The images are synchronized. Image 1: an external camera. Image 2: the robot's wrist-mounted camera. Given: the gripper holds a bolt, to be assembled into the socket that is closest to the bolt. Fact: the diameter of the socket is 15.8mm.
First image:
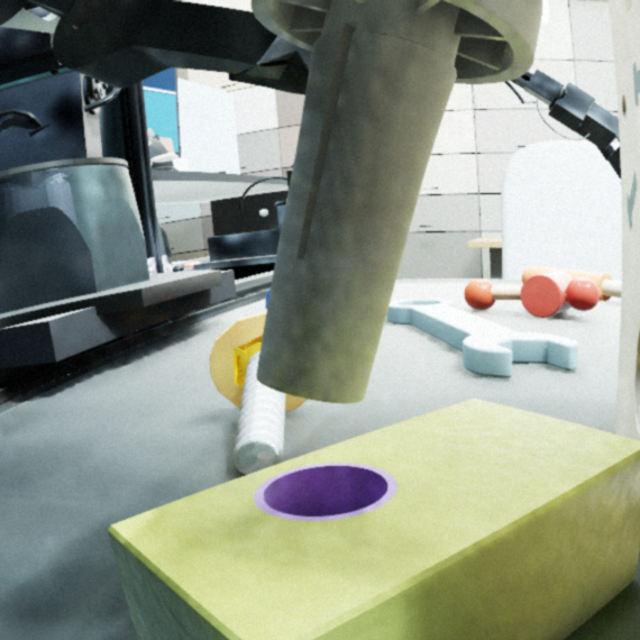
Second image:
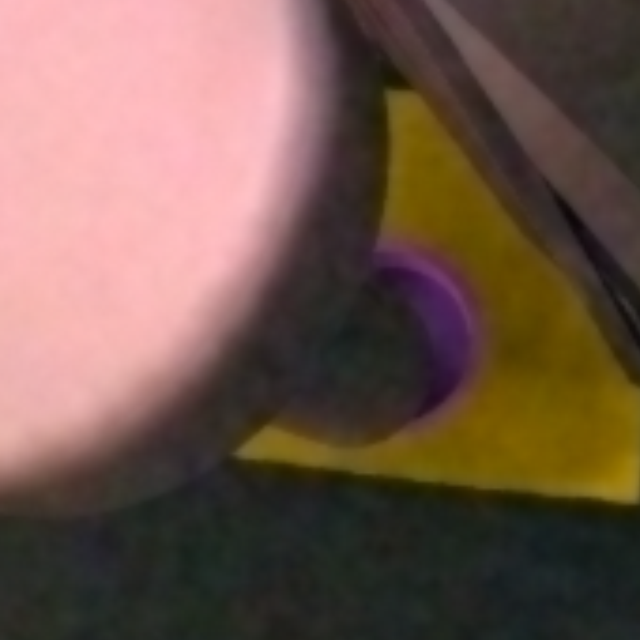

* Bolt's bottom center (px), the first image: (310, 388)
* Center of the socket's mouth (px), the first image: (325, 488)
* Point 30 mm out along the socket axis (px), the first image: (303, 246)
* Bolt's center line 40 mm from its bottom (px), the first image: (380, 77)
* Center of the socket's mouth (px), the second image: (384, 337)
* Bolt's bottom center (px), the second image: (353, 366)
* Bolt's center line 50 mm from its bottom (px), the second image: (31, 157)
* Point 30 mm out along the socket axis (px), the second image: (359, 313)
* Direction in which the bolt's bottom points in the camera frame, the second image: [0.31, 0.30, 0.90]
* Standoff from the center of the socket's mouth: 12 mm
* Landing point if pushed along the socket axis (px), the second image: (364, 371)
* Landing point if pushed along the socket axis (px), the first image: (318, 479)

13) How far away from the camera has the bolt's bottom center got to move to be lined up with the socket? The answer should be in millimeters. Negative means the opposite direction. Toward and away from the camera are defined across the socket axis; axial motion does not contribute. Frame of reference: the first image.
-3

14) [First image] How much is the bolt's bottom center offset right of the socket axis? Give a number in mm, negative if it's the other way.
-1

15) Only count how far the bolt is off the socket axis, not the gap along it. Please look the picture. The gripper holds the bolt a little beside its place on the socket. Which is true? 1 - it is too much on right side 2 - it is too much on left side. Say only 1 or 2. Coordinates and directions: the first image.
2

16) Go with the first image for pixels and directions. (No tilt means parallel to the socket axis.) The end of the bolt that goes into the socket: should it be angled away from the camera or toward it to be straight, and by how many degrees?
Away from the camera, 2°

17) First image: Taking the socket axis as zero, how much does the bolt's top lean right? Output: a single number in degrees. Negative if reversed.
+17

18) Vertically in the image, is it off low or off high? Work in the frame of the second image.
Low

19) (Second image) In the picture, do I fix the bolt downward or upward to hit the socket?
Fix it upward in the picture.
